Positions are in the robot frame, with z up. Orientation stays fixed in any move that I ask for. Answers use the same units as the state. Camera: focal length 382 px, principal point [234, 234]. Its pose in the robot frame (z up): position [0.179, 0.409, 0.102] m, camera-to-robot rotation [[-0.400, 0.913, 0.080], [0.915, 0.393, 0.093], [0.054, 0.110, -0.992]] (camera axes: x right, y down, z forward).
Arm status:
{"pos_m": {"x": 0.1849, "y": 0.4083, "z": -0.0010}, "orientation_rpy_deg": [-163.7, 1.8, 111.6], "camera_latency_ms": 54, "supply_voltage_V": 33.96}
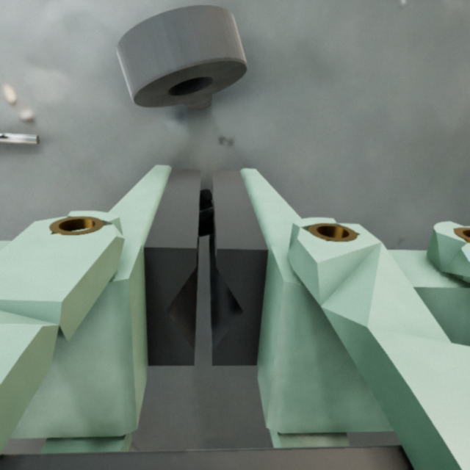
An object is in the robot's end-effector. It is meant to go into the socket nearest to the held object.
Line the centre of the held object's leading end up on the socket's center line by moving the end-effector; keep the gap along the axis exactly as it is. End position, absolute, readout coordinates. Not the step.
{"x": 0.1814, "y": 0.4125, "z": 0.0007}
